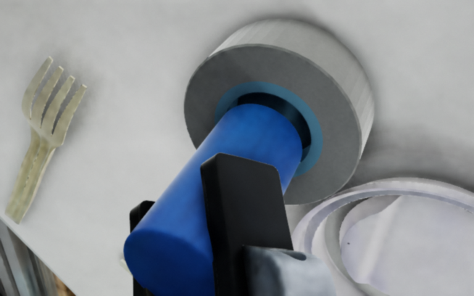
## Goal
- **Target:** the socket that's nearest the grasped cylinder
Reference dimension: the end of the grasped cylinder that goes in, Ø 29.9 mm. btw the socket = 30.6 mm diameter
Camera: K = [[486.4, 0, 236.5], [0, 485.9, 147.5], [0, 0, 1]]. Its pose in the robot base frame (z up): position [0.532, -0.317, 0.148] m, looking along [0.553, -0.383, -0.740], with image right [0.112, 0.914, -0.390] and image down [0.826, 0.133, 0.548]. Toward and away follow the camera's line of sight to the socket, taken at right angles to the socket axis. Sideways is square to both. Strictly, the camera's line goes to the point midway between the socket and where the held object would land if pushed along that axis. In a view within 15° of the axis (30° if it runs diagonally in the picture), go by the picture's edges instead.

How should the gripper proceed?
Shift the grasped cylinder 3.0 mm to the near side. Then push it straight in.
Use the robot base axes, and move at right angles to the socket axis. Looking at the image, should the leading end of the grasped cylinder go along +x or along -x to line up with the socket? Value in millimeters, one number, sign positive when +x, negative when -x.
-2.5
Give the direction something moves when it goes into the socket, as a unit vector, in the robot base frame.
[0.00, 0.00, -1.00]
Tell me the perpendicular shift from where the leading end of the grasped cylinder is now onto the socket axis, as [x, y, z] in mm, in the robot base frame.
[-2.5, 1.8, 0.0]
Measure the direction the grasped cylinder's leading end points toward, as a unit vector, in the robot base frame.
[-0.01, 0.00, -1.00]
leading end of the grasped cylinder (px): (259, 142)
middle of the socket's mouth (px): (266, 133)
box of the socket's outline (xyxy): [224, 92, 310, 170]
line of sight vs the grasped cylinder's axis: 41°
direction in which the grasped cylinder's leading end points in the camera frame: [0.39, -0.55, 0.73]
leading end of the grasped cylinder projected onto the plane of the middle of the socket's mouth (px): (262, 138)
